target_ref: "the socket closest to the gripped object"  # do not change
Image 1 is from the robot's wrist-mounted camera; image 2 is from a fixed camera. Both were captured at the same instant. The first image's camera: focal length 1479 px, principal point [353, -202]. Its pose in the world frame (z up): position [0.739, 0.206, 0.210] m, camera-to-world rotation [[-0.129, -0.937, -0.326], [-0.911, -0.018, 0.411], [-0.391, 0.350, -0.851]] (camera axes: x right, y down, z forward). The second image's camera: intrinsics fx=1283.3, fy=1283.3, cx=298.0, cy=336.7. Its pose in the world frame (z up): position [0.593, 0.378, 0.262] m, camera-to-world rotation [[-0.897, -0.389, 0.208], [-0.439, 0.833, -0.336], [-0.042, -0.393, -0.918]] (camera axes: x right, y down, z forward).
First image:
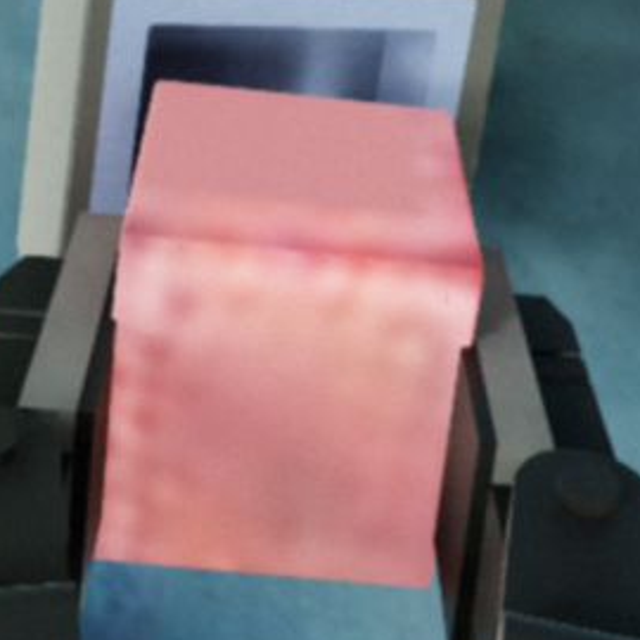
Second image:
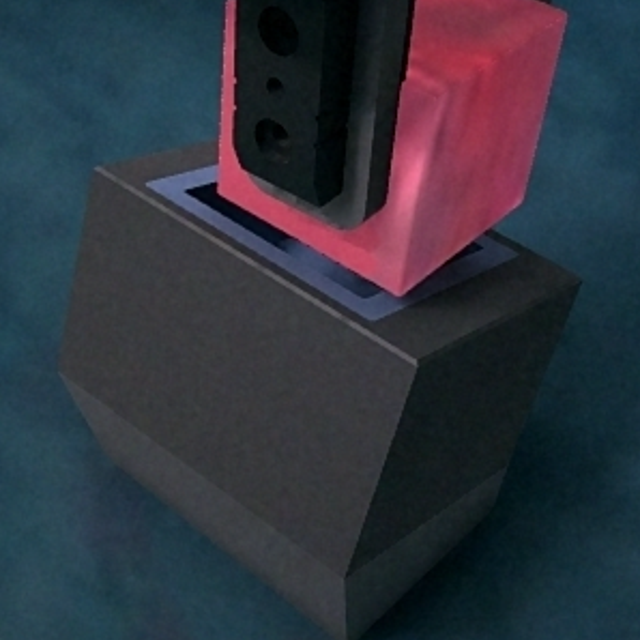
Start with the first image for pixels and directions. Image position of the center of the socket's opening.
[276, 169]

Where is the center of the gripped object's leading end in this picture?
[286, 232]

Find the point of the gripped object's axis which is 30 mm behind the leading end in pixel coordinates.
[282, 393]

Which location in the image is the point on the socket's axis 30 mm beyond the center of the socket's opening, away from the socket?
[343, 315]

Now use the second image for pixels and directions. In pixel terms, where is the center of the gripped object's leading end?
[371, 198]

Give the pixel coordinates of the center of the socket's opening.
[337, 220]

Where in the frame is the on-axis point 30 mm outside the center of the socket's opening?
[387, 47]

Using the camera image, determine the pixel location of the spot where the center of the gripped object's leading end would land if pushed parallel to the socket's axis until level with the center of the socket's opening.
[361, 232]

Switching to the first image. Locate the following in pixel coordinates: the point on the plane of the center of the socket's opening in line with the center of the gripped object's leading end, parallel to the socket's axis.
[274, 205]

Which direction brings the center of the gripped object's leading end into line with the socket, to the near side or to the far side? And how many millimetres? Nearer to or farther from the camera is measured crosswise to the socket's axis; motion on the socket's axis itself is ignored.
near side, 4.4 mm

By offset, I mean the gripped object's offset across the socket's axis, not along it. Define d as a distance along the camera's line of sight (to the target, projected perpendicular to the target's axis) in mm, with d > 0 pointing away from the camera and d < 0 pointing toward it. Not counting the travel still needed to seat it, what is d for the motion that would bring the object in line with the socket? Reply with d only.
-4.4

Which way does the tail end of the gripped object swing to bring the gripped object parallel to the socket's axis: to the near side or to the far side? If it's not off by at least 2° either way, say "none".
far side

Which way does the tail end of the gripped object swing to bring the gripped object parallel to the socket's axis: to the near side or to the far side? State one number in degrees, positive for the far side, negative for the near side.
7

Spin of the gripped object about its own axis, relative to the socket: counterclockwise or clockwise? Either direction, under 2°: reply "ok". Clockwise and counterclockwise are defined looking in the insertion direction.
ok
